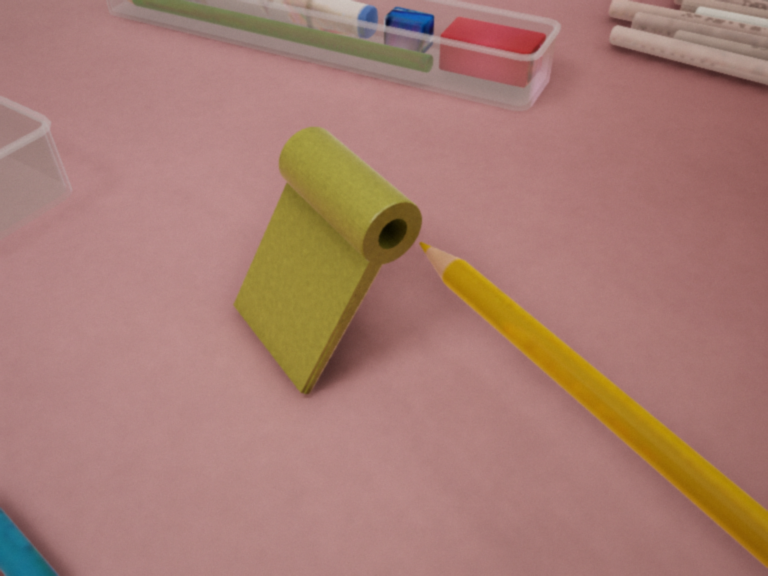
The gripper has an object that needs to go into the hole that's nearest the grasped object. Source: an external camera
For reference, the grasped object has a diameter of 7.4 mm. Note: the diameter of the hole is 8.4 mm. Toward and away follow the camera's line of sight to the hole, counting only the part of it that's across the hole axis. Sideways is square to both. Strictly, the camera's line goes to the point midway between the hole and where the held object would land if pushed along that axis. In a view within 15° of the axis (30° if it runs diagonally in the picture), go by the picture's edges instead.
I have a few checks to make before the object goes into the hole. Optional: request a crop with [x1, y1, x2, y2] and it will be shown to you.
[340, 180, 510, 350]
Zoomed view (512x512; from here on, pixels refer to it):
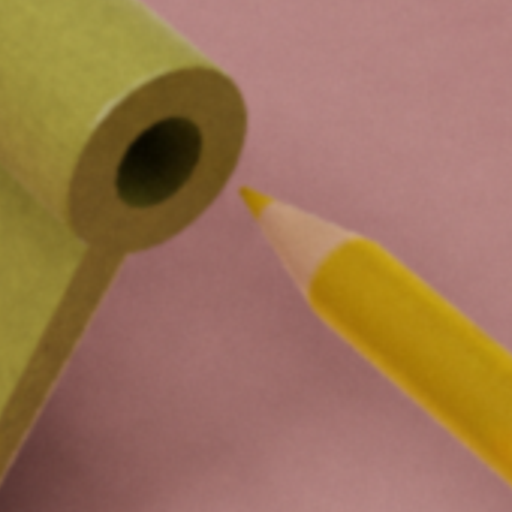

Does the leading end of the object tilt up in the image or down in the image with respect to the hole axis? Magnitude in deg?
1° down

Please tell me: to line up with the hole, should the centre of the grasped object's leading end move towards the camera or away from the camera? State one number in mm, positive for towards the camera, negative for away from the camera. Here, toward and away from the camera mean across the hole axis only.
10

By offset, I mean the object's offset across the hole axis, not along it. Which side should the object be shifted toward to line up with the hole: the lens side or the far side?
the lens side

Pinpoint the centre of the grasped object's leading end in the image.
(242, 189)

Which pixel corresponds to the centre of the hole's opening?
(159, 162)

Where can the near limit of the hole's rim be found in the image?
(133, 140)

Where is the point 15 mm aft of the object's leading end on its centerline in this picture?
(358, 289)

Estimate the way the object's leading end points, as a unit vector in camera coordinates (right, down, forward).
[-0.58, -0.56, 0.59]

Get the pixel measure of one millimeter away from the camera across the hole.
8.0

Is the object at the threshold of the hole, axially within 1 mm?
yes

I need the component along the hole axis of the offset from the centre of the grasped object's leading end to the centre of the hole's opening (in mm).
0

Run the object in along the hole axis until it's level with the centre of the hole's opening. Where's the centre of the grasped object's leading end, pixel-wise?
(239, 187)

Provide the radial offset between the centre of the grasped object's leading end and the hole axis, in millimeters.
10

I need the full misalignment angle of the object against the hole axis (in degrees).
1
